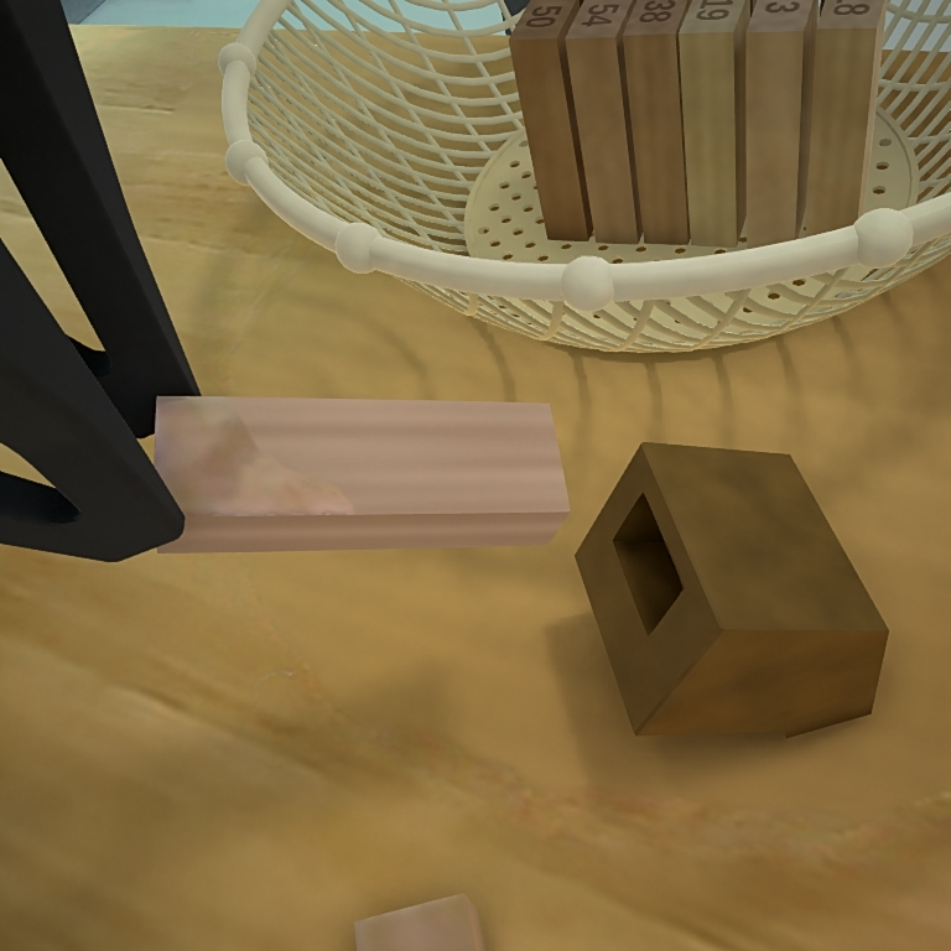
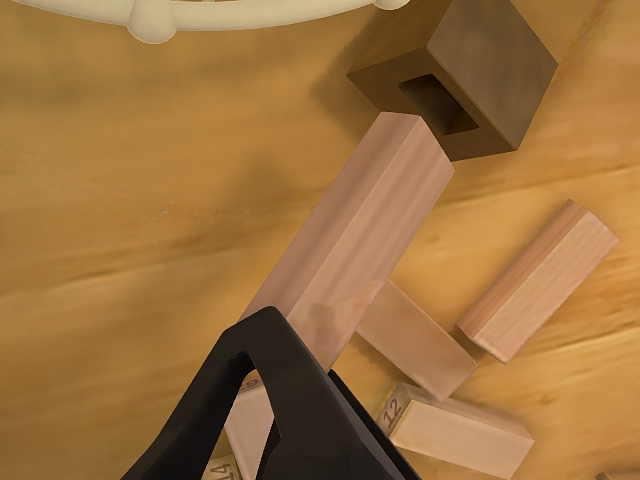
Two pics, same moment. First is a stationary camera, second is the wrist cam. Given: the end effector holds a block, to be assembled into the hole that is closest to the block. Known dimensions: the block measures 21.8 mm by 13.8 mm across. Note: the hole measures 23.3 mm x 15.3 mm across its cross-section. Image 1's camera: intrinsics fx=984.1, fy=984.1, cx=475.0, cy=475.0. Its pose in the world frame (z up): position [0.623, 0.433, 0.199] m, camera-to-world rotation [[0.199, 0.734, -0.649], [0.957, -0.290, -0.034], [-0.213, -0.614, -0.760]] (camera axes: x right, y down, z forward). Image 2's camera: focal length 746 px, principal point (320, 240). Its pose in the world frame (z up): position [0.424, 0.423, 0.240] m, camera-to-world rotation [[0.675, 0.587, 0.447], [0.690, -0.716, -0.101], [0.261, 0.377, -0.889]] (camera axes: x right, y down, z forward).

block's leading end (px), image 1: (549, 474)
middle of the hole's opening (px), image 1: (645, 563)
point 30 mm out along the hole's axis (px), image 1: (498, 557)
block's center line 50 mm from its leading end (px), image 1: (259, 475)
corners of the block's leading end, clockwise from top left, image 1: (551, 402), (572, 512), (548, 545), (529, 441)
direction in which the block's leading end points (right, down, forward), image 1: [0.96, 0.00, 0.27]
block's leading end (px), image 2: (419, 140)
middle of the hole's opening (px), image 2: (437, 106)
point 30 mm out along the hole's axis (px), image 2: (393, 187)
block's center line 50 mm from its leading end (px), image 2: (315, 298)
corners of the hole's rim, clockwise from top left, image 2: (395, 84), (431, 72), (480, 128), (443, 136)
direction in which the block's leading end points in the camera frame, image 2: [0.54, -0.80, 0.28]
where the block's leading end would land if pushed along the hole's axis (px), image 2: (454, 76)
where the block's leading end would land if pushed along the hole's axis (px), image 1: (662, 482)

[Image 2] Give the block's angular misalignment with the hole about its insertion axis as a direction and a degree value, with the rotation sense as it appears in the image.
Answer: clockwise 14 deg

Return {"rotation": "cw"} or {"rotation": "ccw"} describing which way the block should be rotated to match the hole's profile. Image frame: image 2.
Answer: {"rotation": "ccw"}

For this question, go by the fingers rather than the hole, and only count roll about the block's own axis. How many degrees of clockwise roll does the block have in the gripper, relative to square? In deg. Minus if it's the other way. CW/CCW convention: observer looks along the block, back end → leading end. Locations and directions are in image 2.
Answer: +8

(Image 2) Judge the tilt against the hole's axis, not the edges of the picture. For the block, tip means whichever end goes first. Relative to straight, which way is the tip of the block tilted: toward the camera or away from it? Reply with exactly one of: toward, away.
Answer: toward

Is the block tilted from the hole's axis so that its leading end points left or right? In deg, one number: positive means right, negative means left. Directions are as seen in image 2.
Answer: +4

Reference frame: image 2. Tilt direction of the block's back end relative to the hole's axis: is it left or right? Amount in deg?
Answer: left, 4 deg

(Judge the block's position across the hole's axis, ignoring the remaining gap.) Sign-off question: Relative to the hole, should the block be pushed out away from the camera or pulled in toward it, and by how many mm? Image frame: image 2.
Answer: Out away from the camera, 15.9 mm

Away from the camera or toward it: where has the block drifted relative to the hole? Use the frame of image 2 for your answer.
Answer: Toward it
